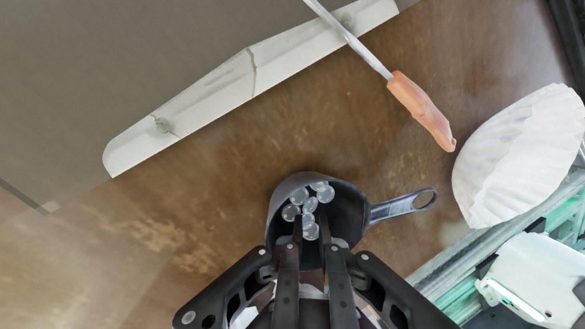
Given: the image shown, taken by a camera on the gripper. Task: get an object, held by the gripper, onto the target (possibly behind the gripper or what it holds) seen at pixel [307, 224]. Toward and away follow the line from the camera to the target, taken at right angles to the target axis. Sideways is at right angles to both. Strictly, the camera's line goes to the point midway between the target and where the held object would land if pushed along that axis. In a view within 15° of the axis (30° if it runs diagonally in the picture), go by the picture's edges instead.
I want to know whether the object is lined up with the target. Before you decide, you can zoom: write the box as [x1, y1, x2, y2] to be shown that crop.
[270, 180, 370, 280]
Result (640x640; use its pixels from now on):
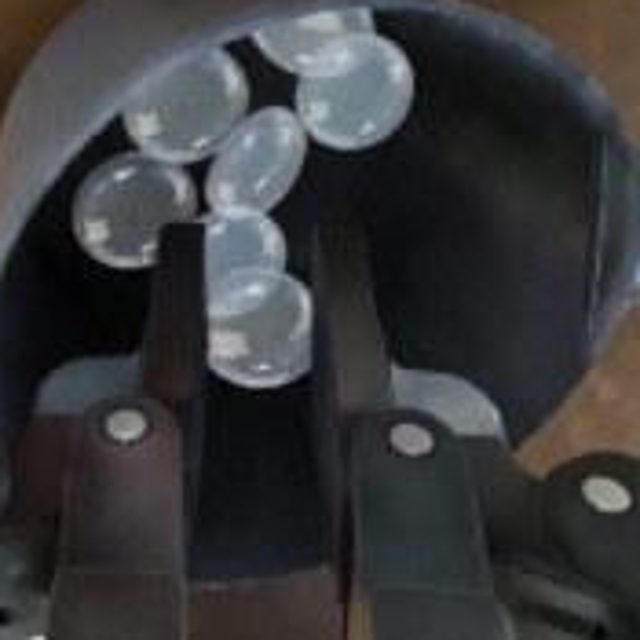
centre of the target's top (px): (240, 283)
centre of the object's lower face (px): (257, 312)
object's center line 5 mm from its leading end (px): (258, 334)
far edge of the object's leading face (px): (280, 358)
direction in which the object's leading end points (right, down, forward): [0.08, -0.33, 0.94]
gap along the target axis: 0.68 cm
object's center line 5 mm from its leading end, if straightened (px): (270, 334)
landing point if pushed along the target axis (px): (241, 283)
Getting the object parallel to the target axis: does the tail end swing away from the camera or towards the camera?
away
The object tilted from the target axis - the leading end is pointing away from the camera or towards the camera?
away
